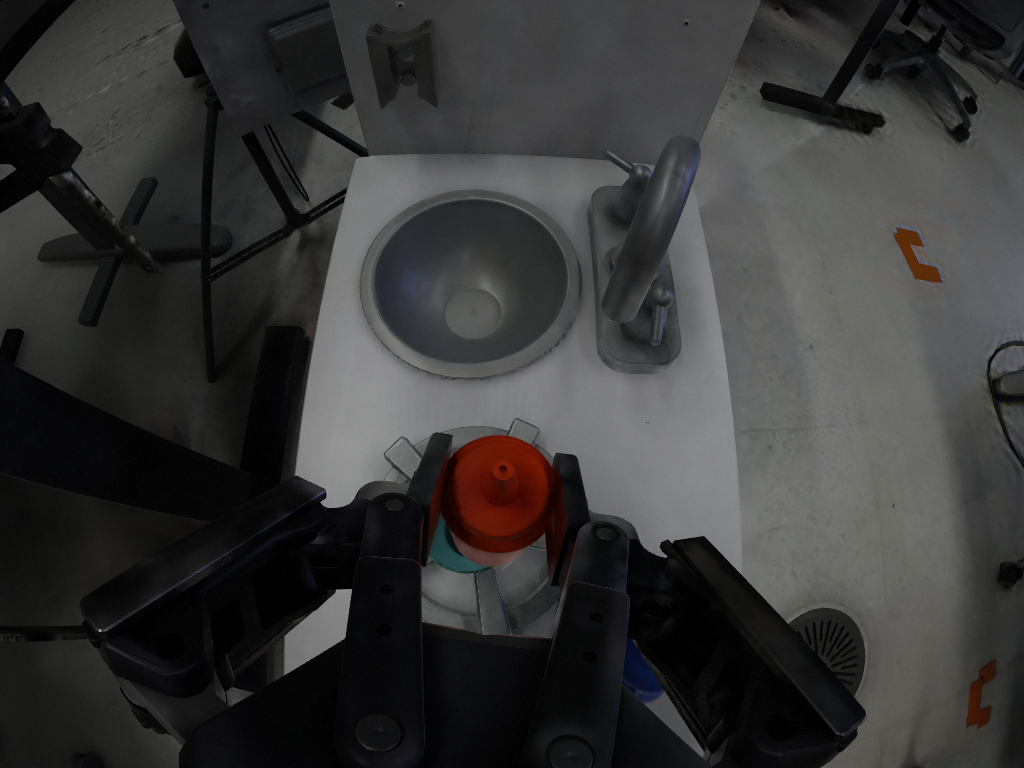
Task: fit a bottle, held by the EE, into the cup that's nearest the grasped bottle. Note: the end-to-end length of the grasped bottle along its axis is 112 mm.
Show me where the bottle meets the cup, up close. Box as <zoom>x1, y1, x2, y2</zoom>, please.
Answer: <zoom>390, 420, 620, 650</zoom>
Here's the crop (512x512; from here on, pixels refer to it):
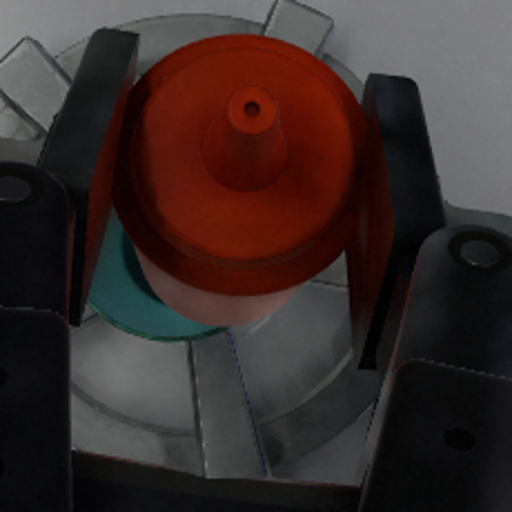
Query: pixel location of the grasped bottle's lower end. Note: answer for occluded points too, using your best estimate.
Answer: (223, 241)
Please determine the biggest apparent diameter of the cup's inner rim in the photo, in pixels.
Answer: 220 px
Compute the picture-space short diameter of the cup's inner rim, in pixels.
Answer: 215 px
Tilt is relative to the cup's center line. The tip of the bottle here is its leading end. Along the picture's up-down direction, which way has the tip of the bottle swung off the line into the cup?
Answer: Downward
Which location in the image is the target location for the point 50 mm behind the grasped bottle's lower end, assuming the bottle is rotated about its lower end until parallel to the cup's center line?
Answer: (220, 223)
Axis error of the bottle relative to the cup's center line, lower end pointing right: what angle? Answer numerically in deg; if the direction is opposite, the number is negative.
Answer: -2
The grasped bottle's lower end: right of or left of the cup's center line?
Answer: Right
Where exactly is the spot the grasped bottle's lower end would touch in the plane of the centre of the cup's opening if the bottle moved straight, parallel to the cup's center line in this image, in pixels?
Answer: (224, 243)
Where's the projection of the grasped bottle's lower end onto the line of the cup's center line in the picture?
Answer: (170, 224)
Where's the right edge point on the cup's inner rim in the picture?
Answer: (283, 228)
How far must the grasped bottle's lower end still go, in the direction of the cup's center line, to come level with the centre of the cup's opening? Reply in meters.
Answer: Unclear from nearly end-on: roughly 0.0000 to 0.0160 m. A look from the side would help.
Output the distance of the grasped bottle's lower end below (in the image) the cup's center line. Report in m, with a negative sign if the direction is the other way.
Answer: 0.0032
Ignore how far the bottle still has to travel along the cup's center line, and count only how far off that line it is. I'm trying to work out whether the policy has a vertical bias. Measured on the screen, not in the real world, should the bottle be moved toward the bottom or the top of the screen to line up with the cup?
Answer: Top
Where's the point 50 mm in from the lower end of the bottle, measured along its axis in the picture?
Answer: (232, 203)
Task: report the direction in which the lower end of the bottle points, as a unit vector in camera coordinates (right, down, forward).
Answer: [-0.07, 0.40, 0.92]
